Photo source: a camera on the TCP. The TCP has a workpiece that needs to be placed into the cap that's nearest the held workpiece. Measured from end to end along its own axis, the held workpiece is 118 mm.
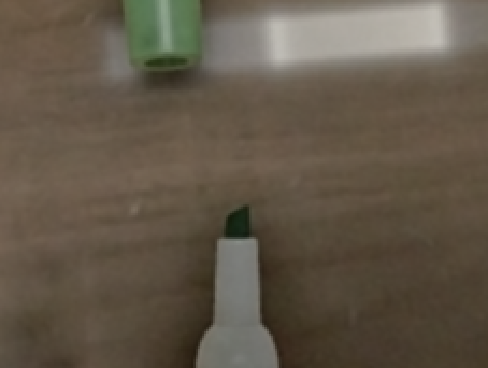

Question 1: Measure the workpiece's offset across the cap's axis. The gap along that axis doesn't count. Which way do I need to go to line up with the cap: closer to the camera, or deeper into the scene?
Deeper into the scene.
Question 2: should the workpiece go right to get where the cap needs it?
no
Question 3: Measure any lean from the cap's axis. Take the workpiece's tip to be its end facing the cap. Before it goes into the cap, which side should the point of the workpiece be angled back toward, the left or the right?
It should be angled back toward the left.
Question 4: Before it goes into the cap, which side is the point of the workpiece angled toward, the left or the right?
It's angled toward the right.
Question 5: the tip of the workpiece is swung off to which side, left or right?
right
